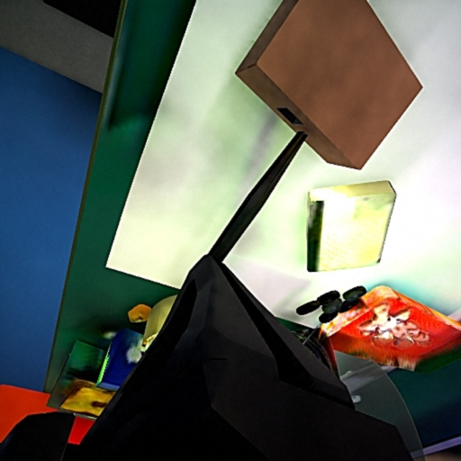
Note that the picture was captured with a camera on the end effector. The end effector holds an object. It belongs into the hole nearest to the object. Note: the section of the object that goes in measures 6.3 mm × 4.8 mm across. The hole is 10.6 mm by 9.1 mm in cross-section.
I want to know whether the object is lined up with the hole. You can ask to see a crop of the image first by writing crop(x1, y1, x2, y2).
crop(250, 80, 370, 200)
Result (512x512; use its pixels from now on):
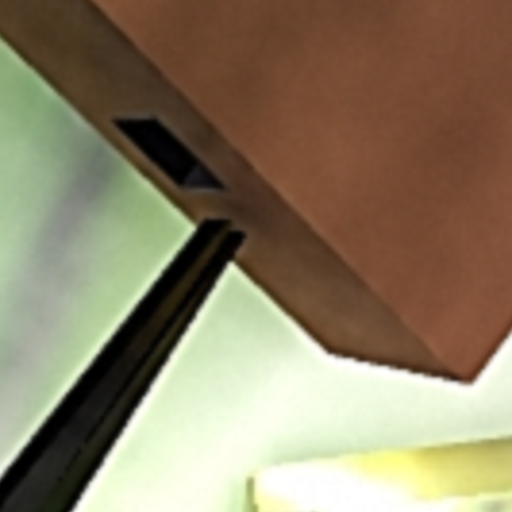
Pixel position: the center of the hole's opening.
(168, 154)
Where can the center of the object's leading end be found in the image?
(226, 226)
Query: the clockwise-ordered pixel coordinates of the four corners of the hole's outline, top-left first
(113, 121), (155, 118), (225, 187), (180, 187)
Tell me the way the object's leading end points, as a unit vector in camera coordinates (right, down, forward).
[0.57, -0.81, -0.12]
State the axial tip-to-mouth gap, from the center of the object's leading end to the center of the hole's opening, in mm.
1.6 mm
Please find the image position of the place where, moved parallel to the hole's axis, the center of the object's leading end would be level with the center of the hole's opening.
(235, 213)
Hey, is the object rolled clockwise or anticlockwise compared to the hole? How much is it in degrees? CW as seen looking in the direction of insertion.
Unclear from this view: probably between 12.0 degrees clockwise and 19.0 degrees anticlockwise. I'd look again from closer, or from another side.
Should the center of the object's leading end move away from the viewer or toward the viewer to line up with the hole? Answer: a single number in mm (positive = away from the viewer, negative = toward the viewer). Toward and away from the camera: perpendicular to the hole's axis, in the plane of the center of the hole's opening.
-2.6
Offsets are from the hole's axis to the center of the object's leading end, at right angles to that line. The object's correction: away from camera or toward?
Toward the camera.
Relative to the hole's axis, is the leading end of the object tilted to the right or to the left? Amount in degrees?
Left, 0.4 degrees
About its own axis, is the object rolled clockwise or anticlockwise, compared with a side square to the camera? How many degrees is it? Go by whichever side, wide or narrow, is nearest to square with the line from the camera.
Unclear from this view: probably between 40.0 degrees clockwise and 9.0 degrees clockwise. I'd look again from closer, or from another side.
